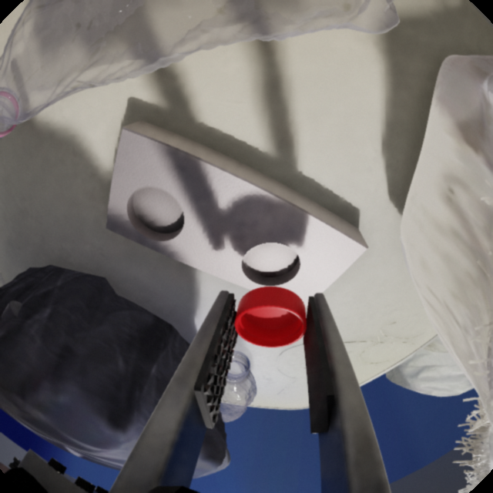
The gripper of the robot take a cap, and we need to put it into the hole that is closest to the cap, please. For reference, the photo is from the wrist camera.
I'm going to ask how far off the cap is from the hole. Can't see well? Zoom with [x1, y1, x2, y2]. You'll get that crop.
[200, 210, 360, 370]
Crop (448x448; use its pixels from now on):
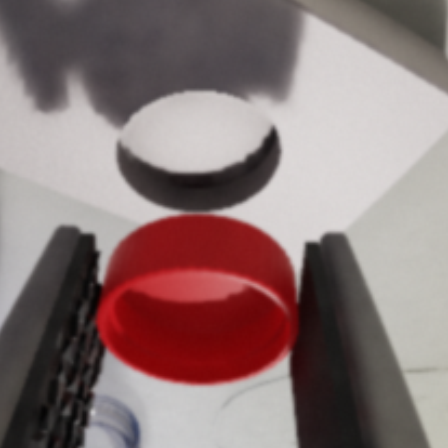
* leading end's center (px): (200, 277)
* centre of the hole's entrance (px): (198, 157)
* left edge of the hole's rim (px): (116, 158)
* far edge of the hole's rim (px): (199, 212)
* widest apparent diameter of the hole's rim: 165 px
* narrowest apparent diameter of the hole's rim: 121 px
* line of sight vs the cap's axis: 49 degrees
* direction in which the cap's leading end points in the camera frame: [0.13, -0.55, 0.83]
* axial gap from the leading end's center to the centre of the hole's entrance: 26.4 mm
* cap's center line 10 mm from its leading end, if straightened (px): (201, 329)
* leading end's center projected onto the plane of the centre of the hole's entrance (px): (198, 164)
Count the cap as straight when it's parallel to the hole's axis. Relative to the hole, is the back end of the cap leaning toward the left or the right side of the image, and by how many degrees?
Toward the left side, 3 degrees
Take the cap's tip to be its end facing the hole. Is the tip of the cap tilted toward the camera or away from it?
away
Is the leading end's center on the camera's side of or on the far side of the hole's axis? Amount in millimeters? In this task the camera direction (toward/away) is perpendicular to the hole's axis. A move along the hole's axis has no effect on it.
far side, 2.1 mm
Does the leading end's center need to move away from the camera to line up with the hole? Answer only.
no
